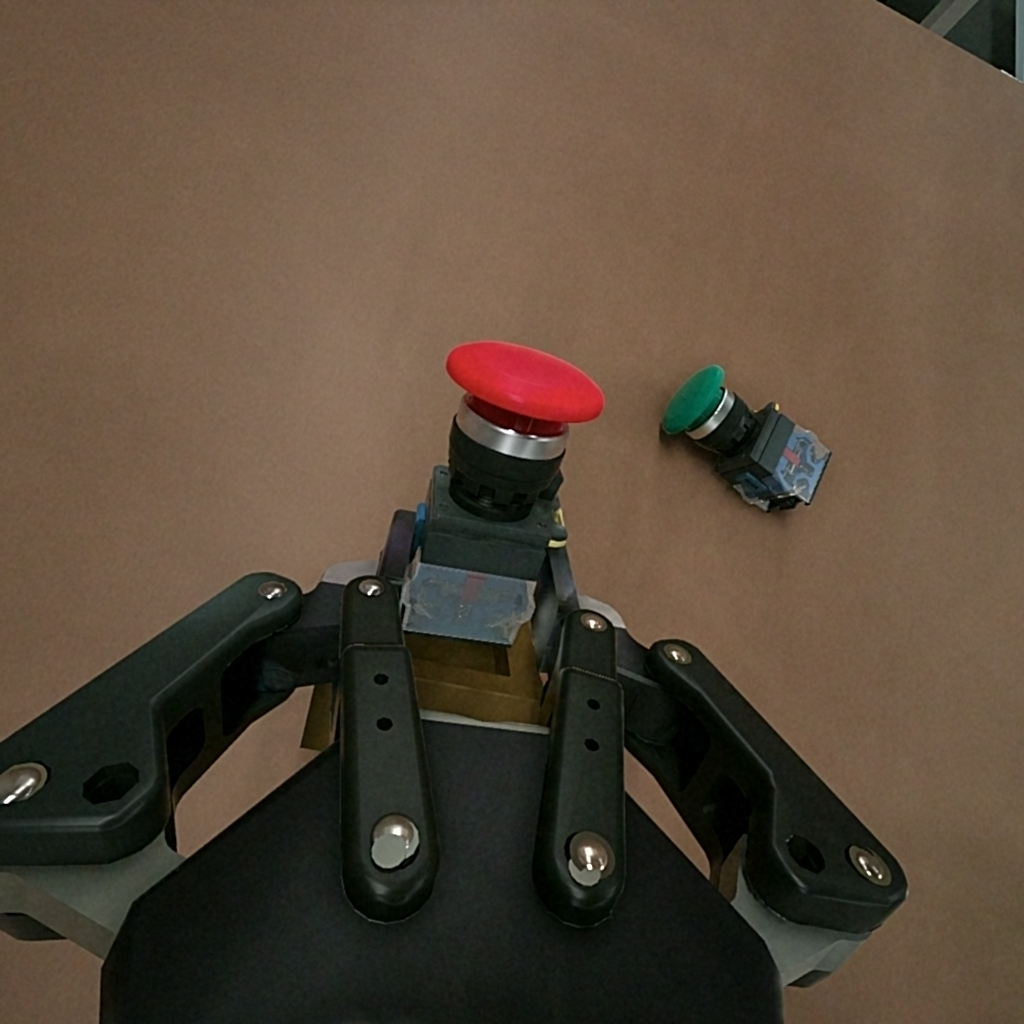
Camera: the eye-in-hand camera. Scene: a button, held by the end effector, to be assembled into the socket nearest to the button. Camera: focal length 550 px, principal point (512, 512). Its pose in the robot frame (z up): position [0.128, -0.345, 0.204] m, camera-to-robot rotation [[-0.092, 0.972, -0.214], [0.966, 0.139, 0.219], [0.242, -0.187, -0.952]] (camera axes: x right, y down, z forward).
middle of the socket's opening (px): (448, 632)
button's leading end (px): (455, 610)
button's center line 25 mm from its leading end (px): (475, 545)
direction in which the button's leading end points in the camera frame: [-0.28, 0.83, 0.49]

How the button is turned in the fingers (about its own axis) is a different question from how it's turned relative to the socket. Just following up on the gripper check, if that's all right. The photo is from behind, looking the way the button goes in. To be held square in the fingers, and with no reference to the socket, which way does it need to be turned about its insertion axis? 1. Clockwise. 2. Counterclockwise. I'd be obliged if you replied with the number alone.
1

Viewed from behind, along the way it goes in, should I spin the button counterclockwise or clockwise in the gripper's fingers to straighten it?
clockwise

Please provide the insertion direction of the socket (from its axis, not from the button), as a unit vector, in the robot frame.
[0.83, -0.09, -0.55]

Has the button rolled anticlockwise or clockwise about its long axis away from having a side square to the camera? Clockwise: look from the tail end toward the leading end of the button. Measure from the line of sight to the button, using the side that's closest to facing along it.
anticlockwise

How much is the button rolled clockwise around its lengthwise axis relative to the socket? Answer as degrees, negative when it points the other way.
-3

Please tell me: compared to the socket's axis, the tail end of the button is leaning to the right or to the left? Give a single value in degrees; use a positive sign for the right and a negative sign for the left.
0

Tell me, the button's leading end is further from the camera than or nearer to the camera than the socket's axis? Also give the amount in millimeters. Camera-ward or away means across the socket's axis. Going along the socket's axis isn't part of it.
2.6 mm nearer

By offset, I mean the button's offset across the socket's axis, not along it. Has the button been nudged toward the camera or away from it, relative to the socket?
Toward it

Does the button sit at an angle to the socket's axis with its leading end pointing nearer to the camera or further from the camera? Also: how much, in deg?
10° further

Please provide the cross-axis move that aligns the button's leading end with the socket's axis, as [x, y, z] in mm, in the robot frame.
[-1.3, 0.6, -2.1]
